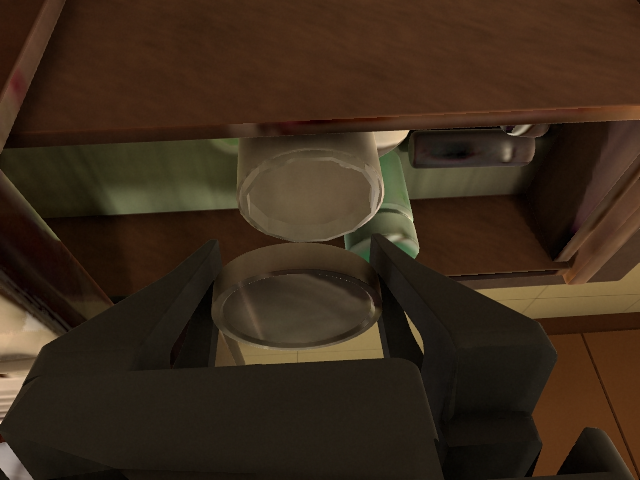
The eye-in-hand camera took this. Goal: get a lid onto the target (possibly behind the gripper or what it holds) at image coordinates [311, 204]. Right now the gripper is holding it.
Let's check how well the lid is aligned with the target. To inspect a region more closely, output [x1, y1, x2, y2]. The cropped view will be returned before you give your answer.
[150, 110, 410, 370]
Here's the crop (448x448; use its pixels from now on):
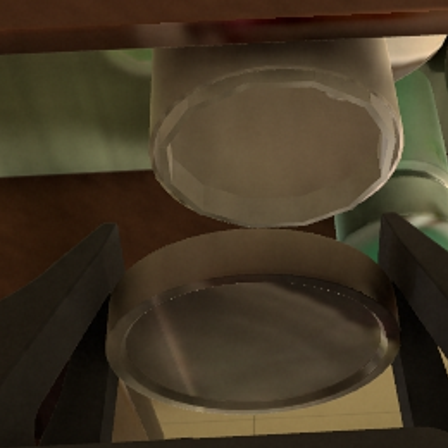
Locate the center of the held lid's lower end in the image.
(253, 311)
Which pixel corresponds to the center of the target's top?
(278, 163)
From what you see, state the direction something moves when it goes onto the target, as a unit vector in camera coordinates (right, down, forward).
[-0.07, -0.83, 0.56]
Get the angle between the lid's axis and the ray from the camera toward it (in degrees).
59
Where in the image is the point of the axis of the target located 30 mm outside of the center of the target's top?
(288, 297)
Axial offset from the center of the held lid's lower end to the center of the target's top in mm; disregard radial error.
27.6 mm
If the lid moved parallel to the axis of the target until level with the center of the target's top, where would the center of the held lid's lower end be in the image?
(247, 192)
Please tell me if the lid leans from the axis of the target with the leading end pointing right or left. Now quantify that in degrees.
0°
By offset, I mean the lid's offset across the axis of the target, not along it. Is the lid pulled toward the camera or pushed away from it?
pushed
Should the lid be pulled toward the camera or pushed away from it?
pulled
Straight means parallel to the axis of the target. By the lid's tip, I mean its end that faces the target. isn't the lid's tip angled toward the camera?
no
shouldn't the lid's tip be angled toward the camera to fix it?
yes
